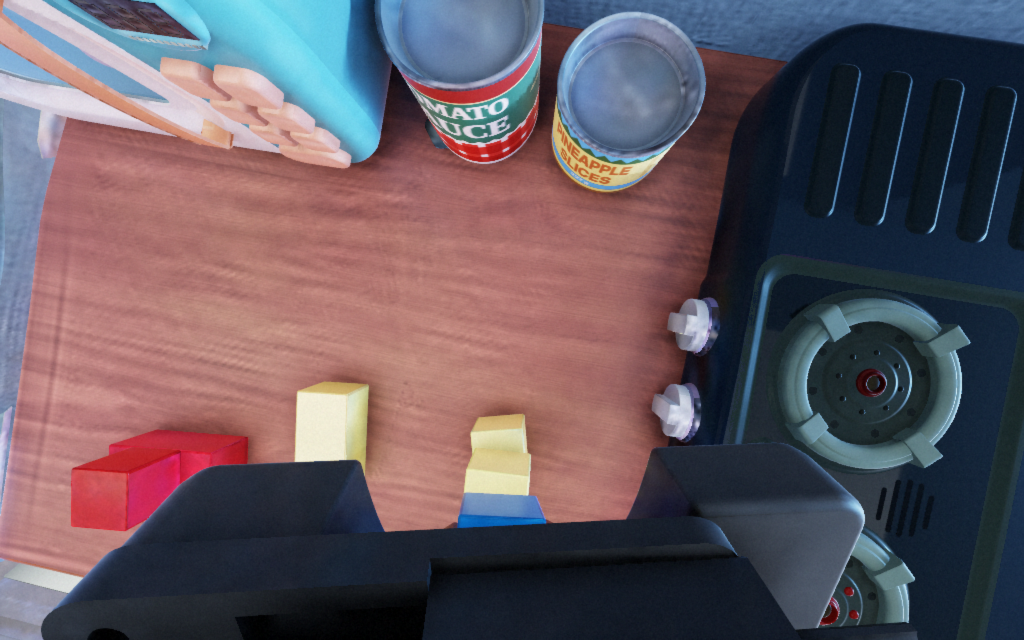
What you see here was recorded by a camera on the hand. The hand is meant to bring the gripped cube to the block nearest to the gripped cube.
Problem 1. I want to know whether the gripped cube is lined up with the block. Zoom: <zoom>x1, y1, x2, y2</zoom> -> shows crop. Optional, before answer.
<zoom>410, 410, 610, 610</zoom>
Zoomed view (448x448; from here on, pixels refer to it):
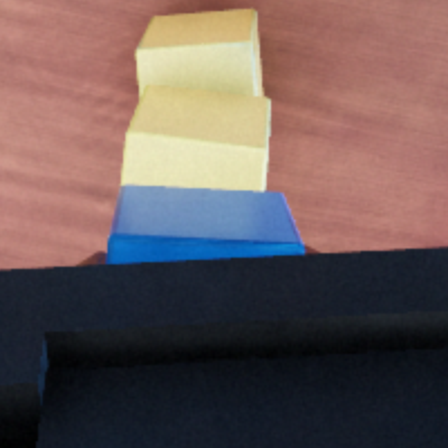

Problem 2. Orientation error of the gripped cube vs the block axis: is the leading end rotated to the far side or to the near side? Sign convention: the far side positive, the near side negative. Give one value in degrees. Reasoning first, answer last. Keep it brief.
Leading end at (197, 272)
10 mm back along its center line: (199, 294)
If it were straight, that would be at (192, 307)
The difference has a component of 12.6 px to the near side
At about 5.95 px/mm, that's 12.6 / 5.95 = 2.1 mm
Its rear end leans asin(2.1 / 10) = 12° that way, so its leading end points to the far side
=> 12

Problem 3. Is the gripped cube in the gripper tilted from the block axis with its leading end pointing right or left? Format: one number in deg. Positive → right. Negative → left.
-4

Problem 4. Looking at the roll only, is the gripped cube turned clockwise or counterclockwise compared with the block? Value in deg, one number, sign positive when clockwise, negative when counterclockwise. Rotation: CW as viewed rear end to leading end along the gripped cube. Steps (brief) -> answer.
Across its leading end, its midline runs from (112, 269) to (280, 276)
Matched to the block, that would run from (113, 266) to (280, 278)
So it's rolled about 2° counterclockwise
=> -2

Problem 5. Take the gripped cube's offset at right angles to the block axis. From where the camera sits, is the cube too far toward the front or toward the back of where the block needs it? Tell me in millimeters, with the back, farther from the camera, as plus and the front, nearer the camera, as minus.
-3.7 mm

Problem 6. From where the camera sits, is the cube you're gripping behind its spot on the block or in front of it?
In front

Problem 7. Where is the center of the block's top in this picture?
(190, 207)

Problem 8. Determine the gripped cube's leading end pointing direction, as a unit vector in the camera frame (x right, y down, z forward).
[-0.06, 0.17, 0.98]

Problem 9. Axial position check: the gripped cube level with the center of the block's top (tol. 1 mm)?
no

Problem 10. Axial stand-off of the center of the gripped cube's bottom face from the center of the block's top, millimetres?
29.2 mm

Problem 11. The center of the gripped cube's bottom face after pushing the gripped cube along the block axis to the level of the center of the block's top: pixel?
(208, 193)

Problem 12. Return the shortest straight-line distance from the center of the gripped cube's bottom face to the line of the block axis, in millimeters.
5.0 mm
